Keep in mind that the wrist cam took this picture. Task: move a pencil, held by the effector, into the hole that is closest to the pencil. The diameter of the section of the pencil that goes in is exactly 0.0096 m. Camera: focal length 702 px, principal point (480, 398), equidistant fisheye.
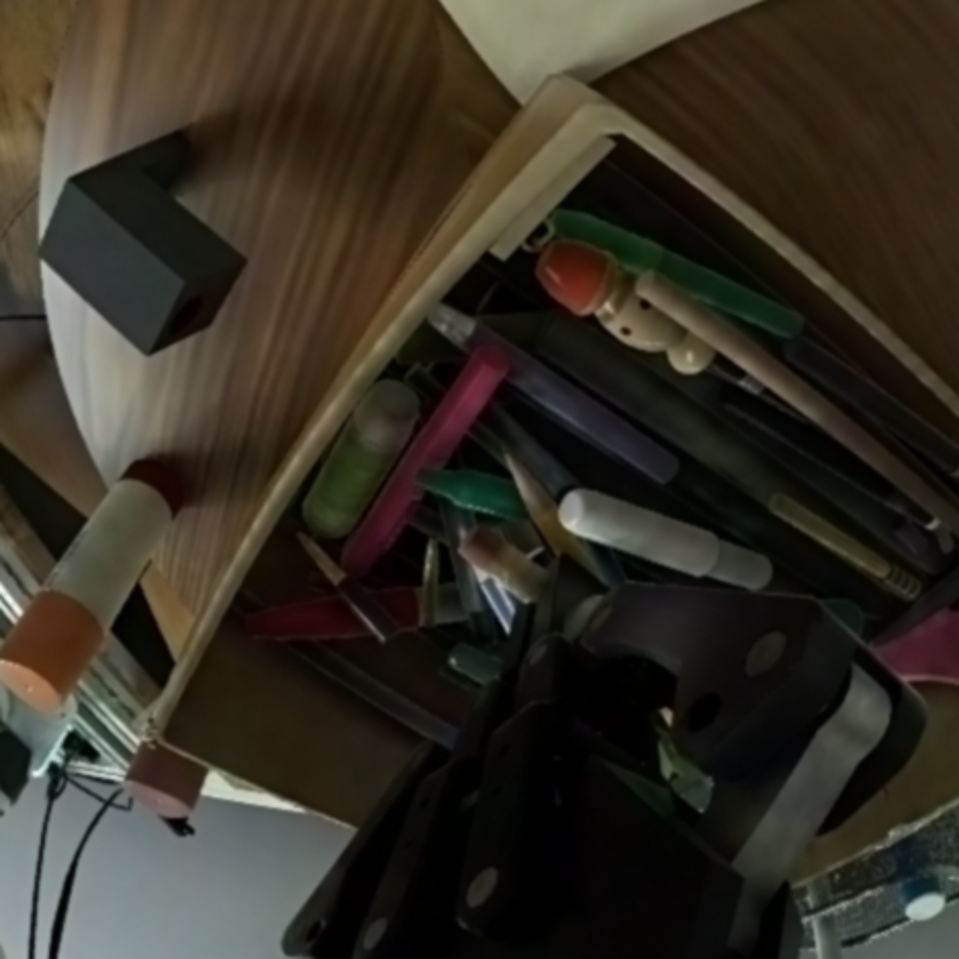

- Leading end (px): (468, 536)
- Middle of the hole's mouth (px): (185, 315)
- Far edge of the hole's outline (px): (191, 320)
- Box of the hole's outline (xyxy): [169, 296, 201, 334]
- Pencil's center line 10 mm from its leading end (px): (501, 561)
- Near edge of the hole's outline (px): (179, 310)
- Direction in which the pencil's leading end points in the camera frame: [-0.78, -0.62, -0.09]
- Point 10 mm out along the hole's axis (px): (216, 342)
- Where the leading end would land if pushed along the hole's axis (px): (196, 315)
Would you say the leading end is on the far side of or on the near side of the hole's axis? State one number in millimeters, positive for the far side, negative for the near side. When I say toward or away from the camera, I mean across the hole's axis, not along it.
5.8
